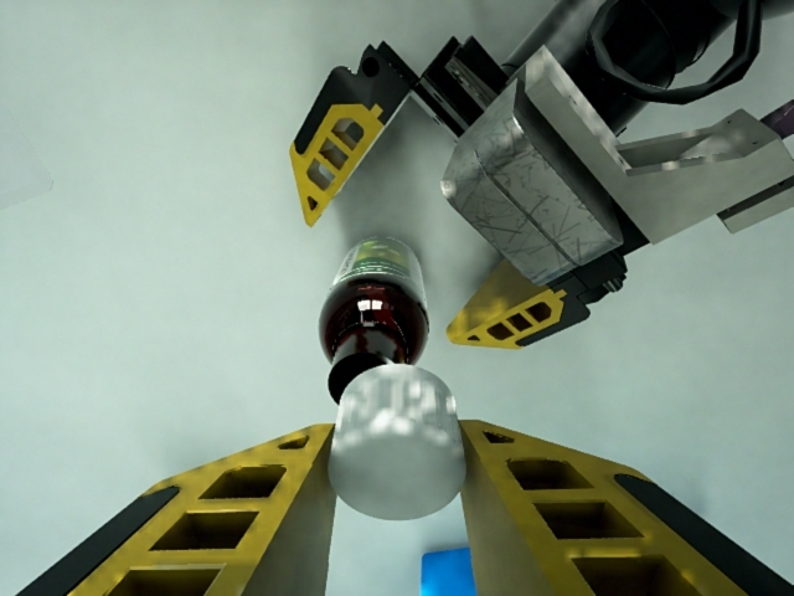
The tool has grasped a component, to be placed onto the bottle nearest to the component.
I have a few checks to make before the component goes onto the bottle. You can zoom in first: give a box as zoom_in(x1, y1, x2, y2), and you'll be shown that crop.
zoom_in(250, 250, 580, 580)
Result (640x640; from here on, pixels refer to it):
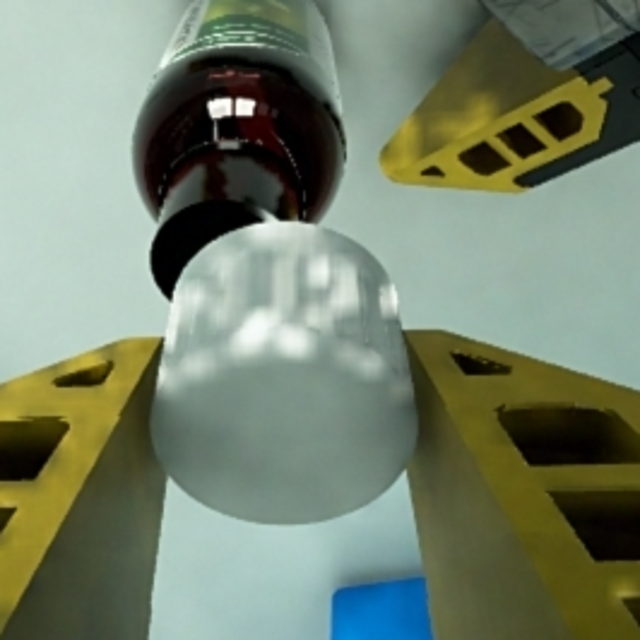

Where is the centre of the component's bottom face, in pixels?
[284, 313]

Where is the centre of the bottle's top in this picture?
[224, 263]

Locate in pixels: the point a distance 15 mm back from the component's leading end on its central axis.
[284, 406]

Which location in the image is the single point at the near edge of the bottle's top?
[227, 199]

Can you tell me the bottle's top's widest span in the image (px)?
150

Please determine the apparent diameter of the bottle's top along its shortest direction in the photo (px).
123

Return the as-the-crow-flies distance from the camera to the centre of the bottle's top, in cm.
12.6 cm

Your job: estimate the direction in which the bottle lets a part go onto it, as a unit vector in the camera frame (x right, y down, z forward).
[0.01, -0.39, 0.92]

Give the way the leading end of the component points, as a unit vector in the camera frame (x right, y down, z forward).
[0.01, -0.42, 0.91]

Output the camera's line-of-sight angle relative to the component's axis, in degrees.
42

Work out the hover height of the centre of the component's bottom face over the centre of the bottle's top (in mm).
25.4

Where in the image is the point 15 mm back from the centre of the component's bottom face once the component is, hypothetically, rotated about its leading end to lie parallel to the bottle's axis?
[284, 403]

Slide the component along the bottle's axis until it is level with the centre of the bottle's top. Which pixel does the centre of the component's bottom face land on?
[285, 209]

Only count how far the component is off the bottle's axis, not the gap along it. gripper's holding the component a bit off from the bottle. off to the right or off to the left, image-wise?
to the right

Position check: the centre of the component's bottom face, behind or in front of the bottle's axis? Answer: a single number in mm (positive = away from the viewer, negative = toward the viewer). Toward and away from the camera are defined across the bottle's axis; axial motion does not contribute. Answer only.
-11.7

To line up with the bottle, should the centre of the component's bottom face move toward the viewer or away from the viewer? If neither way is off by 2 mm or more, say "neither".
Away
